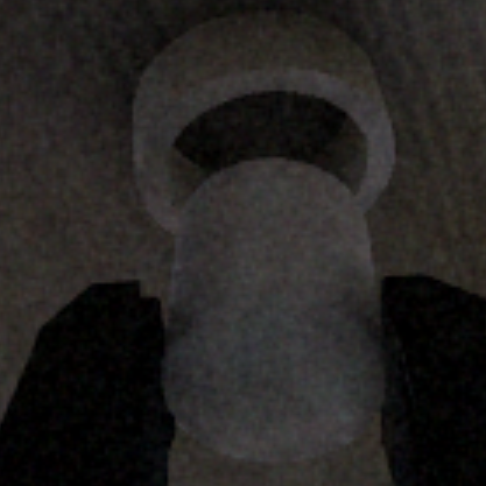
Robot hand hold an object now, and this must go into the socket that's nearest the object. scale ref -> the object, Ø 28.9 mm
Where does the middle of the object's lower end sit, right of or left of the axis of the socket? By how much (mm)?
left, 1.0 mm

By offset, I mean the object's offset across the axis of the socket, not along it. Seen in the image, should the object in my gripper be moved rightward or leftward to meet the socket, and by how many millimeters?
Rightward, 1.0 mm

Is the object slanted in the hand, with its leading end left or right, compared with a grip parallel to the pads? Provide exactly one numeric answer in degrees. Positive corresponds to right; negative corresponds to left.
0

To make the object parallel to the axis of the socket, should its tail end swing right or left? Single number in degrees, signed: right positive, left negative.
5

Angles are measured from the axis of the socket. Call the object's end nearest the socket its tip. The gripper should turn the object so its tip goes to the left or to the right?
So the tip goes to the left.

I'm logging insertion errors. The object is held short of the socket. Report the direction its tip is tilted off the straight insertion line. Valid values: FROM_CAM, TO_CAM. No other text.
FROM_CAM

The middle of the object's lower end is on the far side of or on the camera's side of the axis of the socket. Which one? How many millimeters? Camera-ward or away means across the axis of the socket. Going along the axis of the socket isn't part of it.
far side, 4.5 mm

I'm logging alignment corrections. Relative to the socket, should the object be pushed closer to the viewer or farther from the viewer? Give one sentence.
It should be pushed closer to the viewer.
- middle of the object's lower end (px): (272, 237)
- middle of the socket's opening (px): (267, 170)
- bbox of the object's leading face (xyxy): [177, 157, 367, 311]
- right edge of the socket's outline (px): (368, 153)
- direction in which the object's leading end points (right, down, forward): [0.01, -0.45, 0.89]
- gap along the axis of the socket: 9.7 mm
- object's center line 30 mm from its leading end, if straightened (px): (301, 414)
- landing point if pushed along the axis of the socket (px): (264, 191)
